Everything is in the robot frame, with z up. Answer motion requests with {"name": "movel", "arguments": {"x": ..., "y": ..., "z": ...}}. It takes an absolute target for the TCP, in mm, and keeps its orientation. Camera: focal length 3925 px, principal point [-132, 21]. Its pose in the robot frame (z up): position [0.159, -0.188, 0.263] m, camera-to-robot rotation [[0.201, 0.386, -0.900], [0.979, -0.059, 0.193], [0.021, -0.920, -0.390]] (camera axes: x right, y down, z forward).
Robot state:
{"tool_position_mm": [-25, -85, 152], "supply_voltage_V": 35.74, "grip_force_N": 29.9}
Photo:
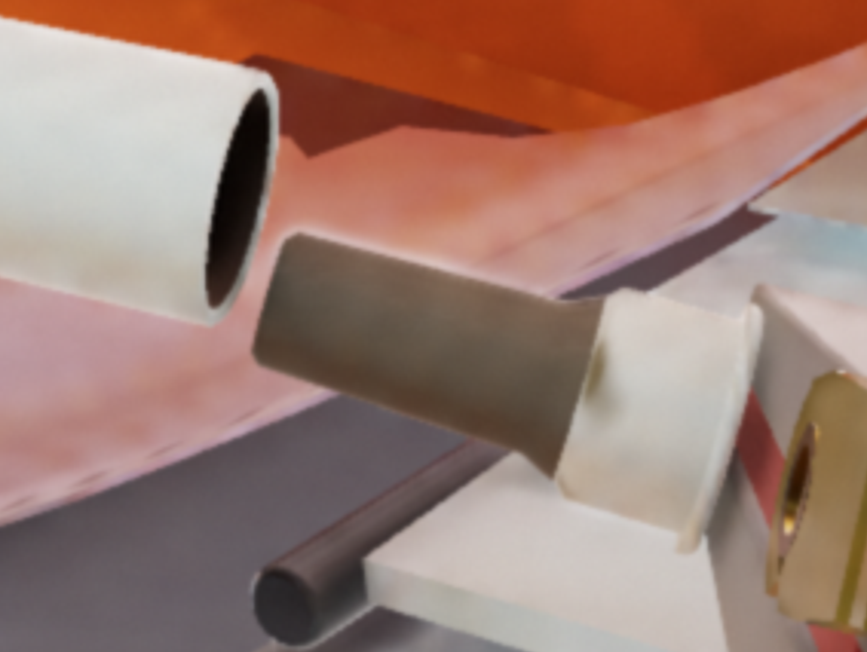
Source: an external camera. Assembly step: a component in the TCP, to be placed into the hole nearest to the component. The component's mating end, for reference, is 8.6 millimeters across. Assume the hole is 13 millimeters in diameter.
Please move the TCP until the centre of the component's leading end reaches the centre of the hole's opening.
{"name": "movel", "arguments": {"x": -23, "y": -88, "z": 160}}
